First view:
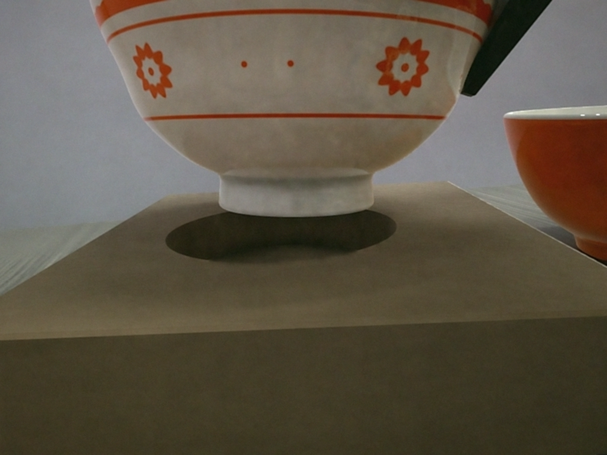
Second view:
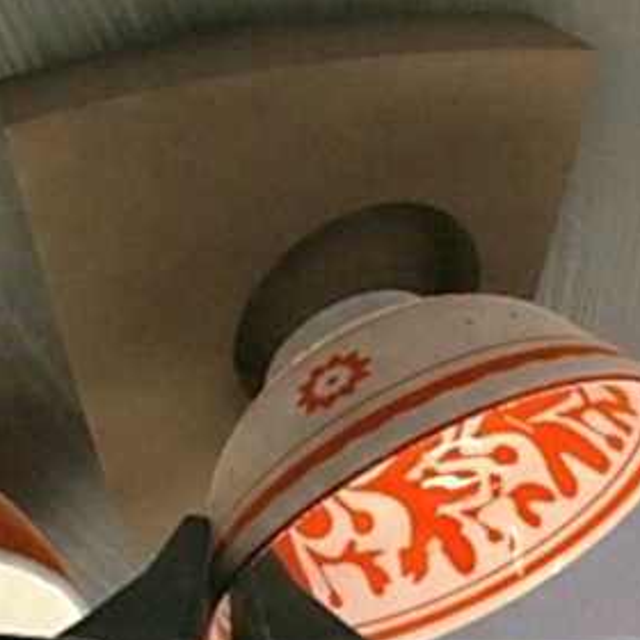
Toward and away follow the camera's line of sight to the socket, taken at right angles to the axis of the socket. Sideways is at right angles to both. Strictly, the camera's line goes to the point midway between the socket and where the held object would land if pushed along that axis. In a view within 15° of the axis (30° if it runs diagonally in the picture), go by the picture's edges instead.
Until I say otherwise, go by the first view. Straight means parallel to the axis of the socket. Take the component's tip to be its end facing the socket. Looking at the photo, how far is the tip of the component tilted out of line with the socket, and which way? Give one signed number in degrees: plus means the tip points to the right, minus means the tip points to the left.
-3°
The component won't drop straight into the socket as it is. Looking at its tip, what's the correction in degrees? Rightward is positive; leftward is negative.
+3°
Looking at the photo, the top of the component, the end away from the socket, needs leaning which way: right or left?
left
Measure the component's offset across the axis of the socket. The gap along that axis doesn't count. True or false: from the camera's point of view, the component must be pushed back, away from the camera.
False
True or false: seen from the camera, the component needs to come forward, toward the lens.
True
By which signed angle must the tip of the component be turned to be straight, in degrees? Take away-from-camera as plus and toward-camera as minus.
+3°
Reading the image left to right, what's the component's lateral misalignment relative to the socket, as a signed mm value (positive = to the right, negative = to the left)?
+5.2 mm
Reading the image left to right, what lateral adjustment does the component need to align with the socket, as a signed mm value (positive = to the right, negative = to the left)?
-5.2 mm
